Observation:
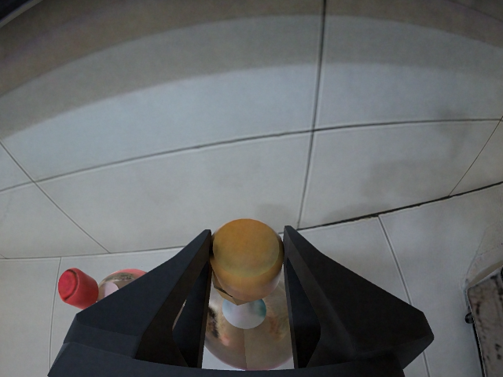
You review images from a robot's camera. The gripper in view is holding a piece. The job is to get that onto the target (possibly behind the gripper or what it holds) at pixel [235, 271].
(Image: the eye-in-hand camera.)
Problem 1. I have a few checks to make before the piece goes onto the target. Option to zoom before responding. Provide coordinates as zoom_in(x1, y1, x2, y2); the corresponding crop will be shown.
zoom_in(160, 200, 320, 360)
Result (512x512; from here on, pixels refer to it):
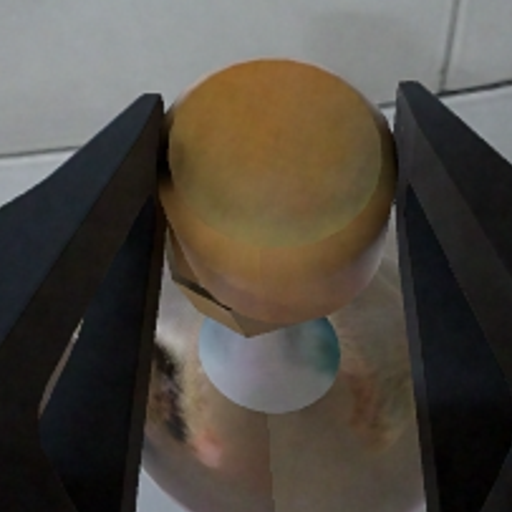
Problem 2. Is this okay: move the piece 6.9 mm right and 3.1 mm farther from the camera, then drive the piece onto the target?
No. That move goes the wrong way. Swing the piece's rear end 6° left, pivoting on its lower end. Shift the piece 6.9 mm left and 3.1 mm farther from the camera. Then guide it straight on.
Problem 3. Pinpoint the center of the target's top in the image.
[239, 229]
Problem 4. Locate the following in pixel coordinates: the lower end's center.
[283, 225]
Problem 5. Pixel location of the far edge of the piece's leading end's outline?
[251, 138]
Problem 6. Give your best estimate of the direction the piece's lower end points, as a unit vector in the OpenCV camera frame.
[-0.03, 0.64, 0.77]
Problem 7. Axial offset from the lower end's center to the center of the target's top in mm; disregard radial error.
3.4 mm
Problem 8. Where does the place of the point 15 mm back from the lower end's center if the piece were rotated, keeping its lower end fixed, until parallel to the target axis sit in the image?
[274, 194]
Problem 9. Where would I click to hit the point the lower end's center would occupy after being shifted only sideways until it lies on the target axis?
[237, 222]
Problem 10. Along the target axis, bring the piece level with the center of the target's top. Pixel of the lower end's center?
[284, 232]
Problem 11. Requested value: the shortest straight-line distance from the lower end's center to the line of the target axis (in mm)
7.6
